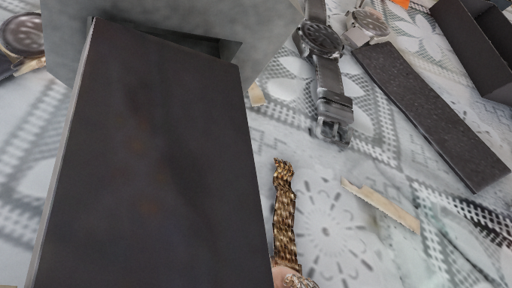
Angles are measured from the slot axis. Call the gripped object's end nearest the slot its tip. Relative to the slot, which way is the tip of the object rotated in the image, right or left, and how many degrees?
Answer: Right, 2.4 degrees
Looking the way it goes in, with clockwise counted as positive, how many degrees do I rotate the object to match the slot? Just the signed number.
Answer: -11.0
